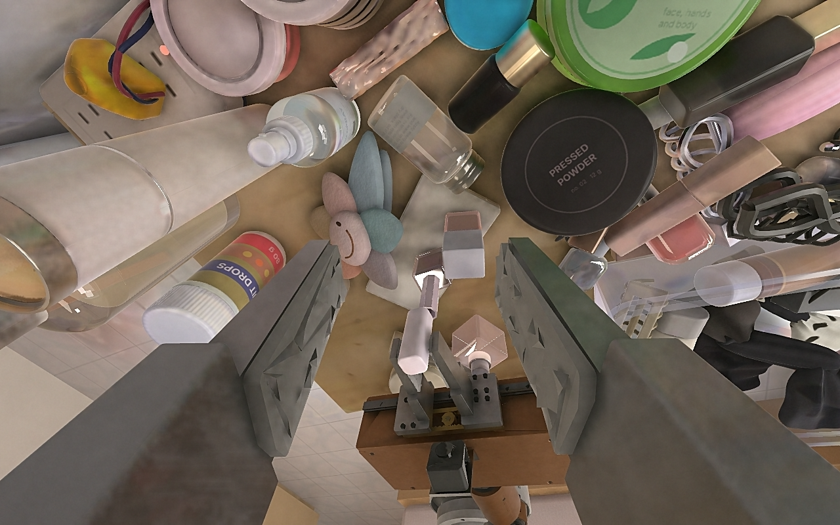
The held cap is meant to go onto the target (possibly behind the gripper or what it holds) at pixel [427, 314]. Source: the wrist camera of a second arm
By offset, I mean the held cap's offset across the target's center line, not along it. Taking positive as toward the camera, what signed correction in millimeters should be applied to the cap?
-2 mm
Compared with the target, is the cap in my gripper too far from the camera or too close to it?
It's too close to the camera.
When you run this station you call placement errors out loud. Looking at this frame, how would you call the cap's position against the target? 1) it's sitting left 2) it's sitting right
1
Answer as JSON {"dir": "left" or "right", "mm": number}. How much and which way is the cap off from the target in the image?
{"dir": "left", "mm": 5}
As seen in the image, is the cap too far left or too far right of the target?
Too far left
